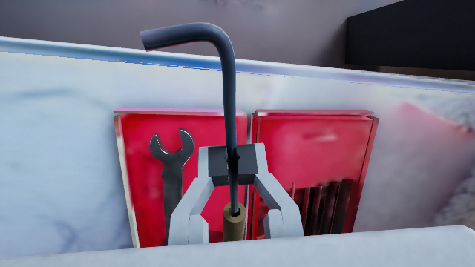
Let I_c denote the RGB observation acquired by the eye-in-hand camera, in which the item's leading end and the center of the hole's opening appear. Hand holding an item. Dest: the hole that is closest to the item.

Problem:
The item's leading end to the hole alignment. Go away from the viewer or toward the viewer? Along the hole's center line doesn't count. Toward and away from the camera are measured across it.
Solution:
away
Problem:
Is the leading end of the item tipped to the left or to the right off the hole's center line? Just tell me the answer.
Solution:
right
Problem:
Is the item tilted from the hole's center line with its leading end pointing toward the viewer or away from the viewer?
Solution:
away
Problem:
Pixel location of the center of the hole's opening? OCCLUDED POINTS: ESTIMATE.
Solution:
[234, 211]
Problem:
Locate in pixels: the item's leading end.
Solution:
[234, 209]
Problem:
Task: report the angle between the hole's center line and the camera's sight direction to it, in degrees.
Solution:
31 deg
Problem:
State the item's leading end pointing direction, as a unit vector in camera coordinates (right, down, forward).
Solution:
[0.02, 0.75, 0.66]
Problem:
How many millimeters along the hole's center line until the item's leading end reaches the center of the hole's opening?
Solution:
6.1 mm
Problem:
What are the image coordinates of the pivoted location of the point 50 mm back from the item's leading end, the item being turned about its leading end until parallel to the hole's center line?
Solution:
[237, 161]
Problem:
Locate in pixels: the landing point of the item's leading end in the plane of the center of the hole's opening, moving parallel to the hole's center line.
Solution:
[234, 213]
